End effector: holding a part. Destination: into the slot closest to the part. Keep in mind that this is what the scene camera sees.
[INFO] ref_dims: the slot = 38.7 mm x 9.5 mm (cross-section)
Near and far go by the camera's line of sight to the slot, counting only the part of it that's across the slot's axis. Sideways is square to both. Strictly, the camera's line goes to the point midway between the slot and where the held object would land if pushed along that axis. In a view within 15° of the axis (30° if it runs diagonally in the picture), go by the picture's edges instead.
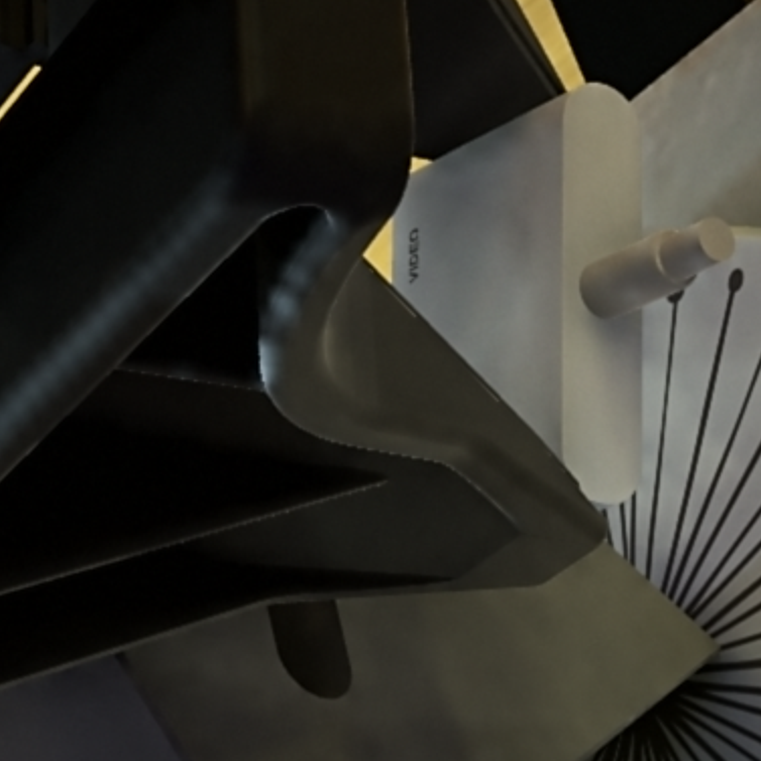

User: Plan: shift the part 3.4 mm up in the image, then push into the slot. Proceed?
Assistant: No. That move goes the wrong way. Swing the part's back end 10 degrees up in the image and 20 degrees away from the camera, pivoting on its leading end. Shift the part 3.4 mm down in the image. Then guide it straight in.
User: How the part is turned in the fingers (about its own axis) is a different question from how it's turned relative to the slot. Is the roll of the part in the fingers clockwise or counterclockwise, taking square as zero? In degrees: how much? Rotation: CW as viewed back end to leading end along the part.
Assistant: 0 degrees
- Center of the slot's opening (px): (283, 523)
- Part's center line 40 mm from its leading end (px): (708, 245)
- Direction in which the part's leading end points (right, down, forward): [-0.53, 0.19, 0.83]
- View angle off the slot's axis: 54 degrees
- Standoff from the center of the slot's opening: 23.6 mm
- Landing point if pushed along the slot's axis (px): (264, 493)
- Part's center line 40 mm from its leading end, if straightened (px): (742, 117)
